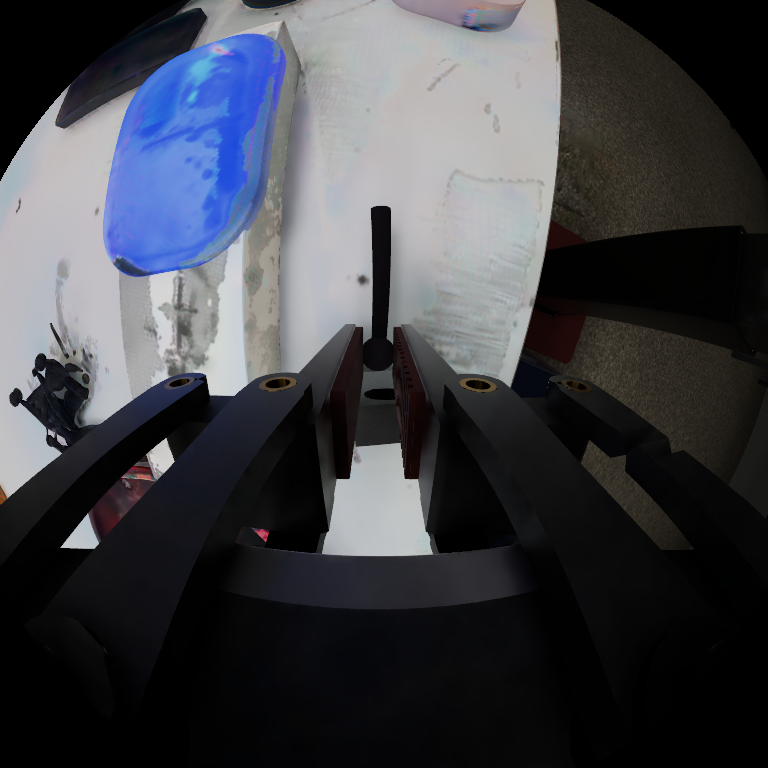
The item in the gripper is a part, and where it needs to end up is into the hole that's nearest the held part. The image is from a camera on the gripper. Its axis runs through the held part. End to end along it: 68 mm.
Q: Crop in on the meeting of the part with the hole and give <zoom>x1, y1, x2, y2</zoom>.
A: <zoom>310, 220, 530, 440</zoom>
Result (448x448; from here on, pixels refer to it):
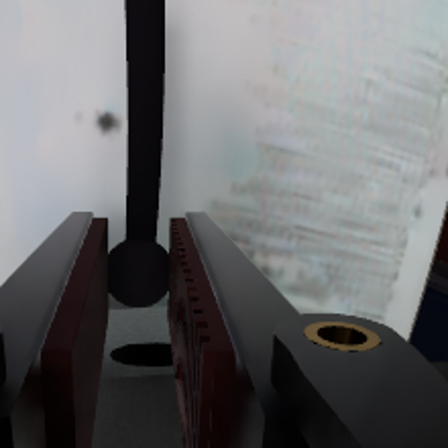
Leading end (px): (138, 307)
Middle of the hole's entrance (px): (156, 354)
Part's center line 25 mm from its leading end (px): (138, 185)
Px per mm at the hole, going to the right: 4.8
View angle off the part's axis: 75°
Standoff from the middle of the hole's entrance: 9.5 mm
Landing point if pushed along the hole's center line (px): (139, 351)
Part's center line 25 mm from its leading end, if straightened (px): (136, 185)

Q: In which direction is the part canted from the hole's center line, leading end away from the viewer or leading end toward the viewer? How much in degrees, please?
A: 1° away
